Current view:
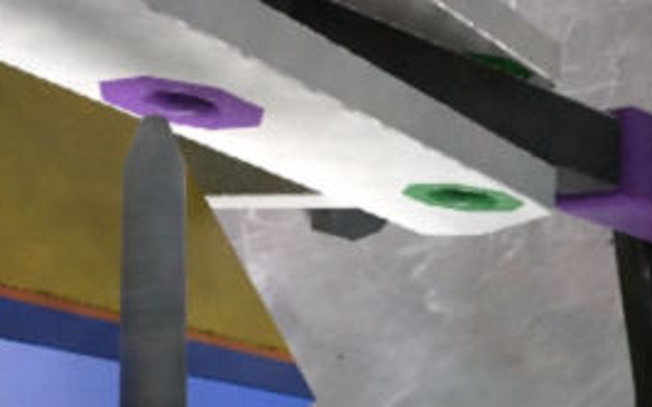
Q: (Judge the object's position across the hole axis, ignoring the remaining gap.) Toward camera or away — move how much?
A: 8 mm away from the camera.
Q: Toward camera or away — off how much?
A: 8 mm toward the camera.
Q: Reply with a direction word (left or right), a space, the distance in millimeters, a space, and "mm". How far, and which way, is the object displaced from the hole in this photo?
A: left 2 mm
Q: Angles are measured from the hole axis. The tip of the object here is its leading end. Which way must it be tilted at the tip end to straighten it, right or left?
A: right
